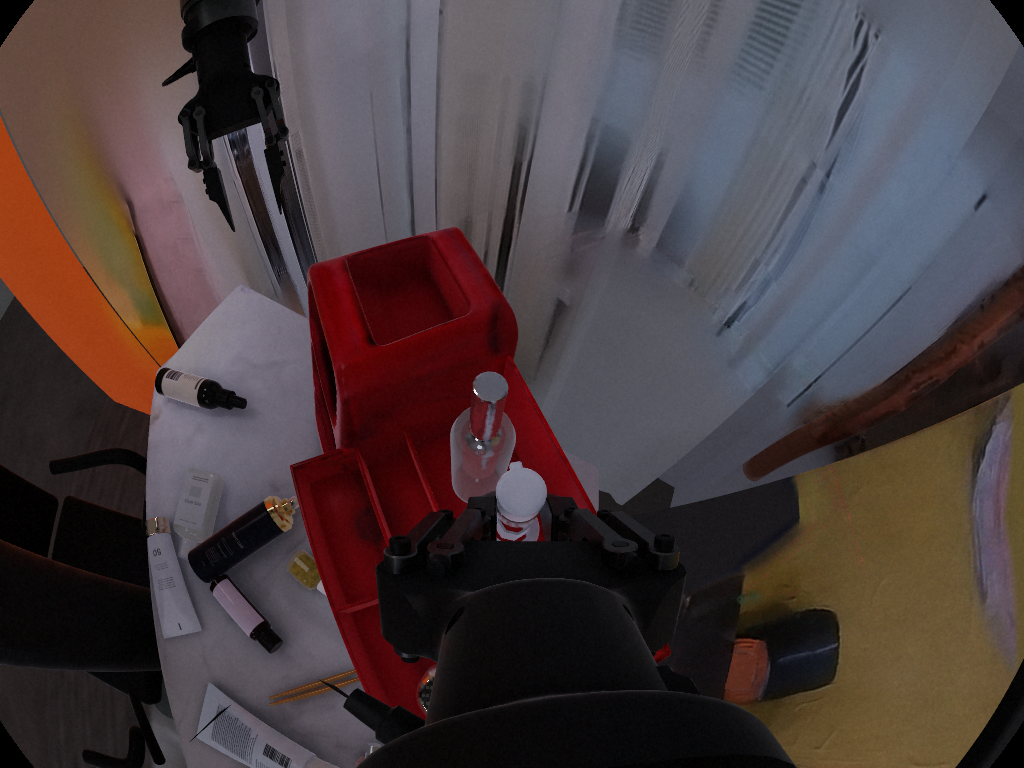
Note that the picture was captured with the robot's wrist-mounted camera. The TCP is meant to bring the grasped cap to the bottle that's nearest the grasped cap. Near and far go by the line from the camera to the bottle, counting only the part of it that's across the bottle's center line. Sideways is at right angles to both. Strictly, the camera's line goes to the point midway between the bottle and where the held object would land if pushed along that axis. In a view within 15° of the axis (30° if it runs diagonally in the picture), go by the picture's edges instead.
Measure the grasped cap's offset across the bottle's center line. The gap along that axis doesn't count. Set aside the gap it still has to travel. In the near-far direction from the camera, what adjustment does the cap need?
Move it nearer the camera.

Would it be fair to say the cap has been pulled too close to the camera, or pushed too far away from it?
pushed

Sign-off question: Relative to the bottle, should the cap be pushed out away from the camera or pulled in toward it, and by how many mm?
In toward the camera, 5.2 mm

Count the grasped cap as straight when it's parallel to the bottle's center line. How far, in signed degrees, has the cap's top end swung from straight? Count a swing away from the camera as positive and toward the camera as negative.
-8°

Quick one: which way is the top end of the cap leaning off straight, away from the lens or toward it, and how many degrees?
Toward the lens, 8°

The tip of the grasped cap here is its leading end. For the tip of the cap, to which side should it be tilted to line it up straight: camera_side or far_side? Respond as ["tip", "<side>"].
["tip", "camera_side"]
